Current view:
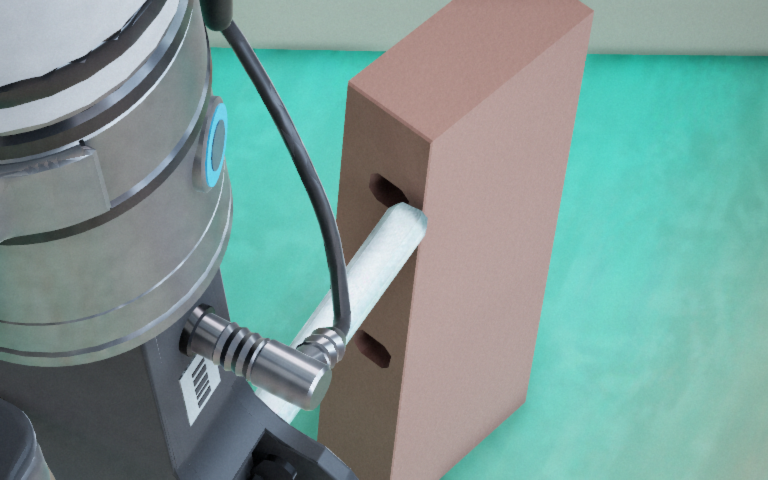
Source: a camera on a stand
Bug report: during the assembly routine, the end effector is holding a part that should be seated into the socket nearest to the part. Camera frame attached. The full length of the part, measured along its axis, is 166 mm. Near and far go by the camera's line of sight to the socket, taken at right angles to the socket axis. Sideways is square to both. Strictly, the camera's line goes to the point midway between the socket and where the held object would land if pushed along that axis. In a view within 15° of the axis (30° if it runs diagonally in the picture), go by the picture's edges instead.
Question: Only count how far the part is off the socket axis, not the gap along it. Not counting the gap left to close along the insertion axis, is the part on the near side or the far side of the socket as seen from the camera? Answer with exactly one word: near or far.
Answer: near

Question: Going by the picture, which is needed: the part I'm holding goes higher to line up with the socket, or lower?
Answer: higher

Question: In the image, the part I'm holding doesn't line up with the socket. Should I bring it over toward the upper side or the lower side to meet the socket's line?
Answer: upper

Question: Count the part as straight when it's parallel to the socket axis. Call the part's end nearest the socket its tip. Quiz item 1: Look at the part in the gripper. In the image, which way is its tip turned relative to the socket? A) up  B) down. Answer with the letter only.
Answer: A

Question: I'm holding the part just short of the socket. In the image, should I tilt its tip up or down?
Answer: Down

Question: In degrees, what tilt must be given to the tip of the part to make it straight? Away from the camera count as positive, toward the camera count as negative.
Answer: -4°

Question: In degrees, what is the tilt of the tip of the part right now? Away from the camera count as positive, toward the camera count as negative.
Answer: +4°
